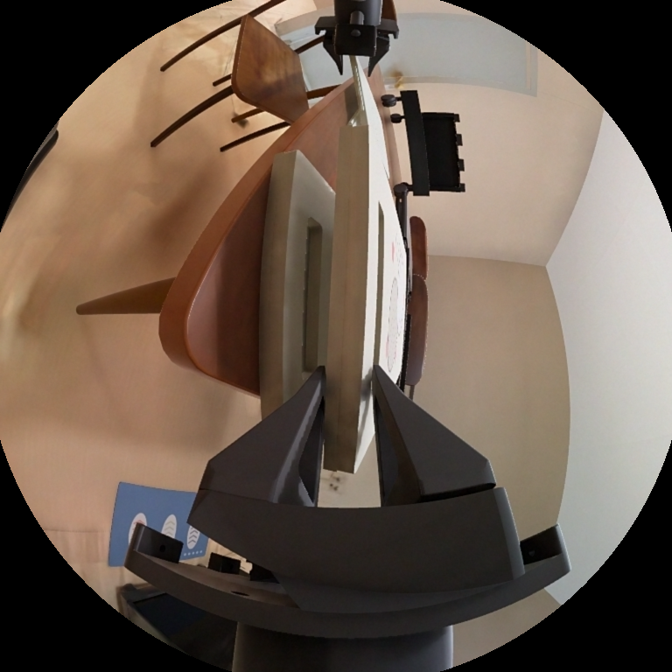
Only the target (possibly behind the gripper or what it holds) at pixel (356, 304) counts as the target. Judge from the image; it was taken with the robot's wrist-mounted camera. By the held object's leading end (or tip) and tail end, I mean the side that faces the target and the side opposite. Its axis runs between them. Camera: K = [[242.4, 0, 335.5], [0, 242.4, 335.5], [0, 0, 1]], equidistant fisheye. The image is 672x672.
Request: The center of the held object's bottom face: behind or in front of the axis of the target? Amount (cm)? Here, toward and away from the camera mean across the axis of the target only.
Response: Can't tell exactly from this view: probably between 1.70 cm in front and 0.00 cm. A closer look or another angle would help.
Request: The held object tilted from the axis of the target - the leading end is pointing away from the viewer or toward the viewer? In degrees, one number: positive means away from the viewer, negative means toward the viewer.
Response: -0.2
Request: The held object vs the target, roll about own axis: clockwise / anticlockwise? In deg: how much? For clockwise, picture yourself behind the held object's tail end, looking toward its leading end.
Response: 1.8° clockwise
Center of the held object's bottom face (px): [380, 305]
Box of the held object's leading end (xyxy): [322, 126, 395, 468]
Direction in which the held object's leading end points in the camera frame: [-0.94, -0.07, 0.33]
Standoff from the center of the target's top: 2.68 cm
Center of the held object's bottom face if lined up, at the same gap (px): [382, 305]
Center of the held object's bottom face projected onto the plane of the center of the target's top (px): [353, 304]
